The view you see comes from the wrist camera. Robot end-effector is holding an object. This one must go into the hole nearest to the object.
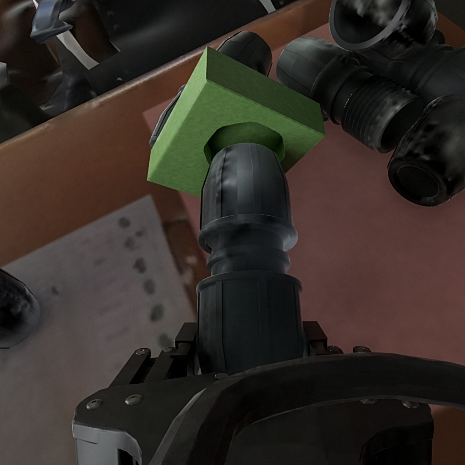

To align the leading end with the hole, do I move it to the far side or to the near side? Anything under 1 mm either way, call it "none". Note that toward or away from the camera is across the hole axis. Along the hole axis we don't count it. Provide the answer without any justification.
near side
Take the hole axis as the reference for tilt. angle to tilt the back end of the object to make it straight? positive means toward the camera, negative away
+5°
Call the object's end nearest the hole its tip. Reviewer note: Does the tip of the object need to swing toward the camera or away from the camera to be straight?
The tip needs to swing 5° away from the camera.
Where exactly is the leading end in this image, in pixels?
x=244, y=162
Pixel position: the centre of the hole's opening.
x=244, y=153
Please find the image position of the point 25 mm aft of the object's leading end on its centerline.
x=246, y=203
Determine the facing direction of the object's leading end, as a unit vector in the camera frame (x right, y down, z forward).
[-0.01, -0.90, 0.43]
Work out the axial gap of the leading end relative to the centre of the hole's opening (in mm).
2.7 mm
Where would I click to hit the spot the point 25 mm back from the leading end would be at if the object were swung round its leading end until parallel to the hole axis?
x=246, y=201
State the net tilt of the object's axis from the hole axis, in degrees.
5°
